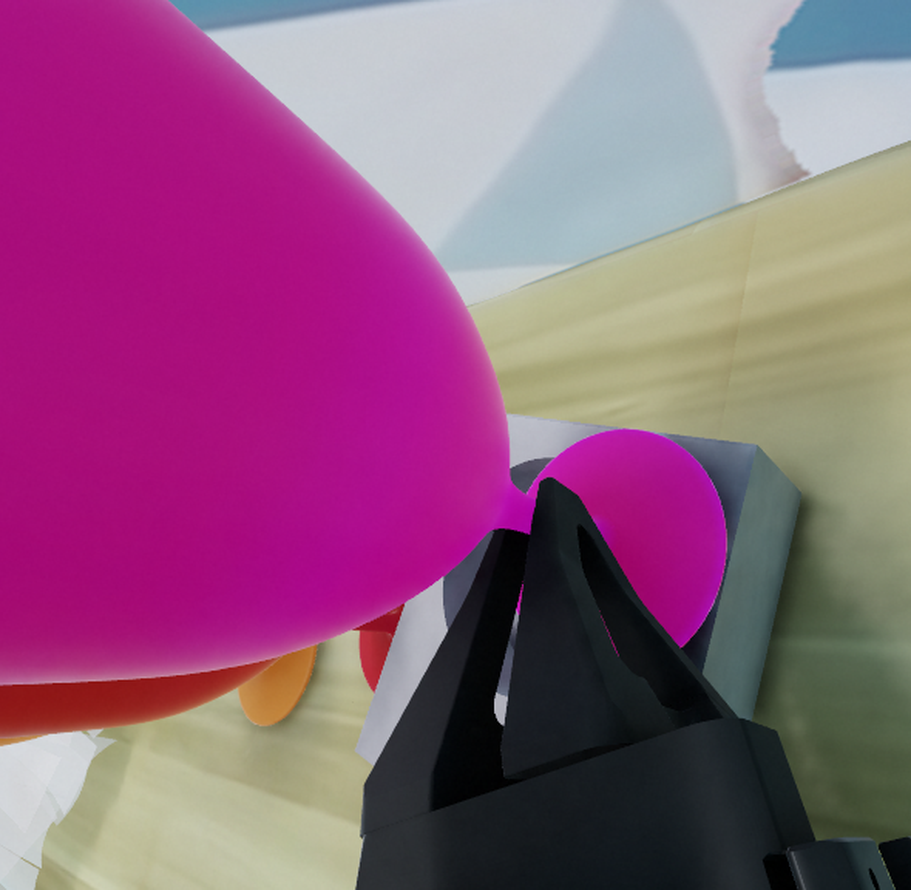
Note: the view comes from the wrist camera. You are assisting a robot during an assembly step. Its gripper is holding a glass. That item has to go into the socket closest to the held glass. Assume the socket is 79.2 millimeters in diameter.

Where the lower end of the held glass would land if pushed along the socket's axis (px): [609, 546]
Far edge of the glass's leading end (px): [518, 522]
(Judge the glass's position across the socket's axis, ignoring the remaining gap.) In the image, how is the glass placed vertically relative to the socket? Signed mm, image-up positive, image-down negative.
+14.5 mm
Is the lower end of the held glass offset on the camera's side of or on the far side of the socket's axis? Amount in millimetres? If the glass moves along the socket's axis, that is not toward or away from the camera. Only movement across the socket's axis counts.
28.1 mm to the camera's side
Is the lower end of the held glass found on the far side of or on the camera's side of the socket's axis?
Camera's side
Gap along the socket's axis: 1.2 mm
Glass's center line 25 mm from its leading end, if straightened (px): [563, 529]
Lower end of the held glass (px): [608, 545]
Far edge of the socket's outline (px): [450, 544]
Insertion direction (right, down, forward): [0.54, 0.32, 0.78]
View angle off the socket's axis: 38°
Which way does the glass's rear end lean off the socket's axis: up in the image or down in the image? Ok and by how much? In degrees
0°
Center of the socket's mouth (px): [529, 570]
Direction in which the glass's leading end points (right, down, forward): [0.54, 0.32, 0.78]
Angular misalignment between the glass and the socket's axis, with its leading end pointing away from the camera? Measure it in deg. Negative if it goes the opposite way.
0
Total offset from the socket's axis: 31.6 mm
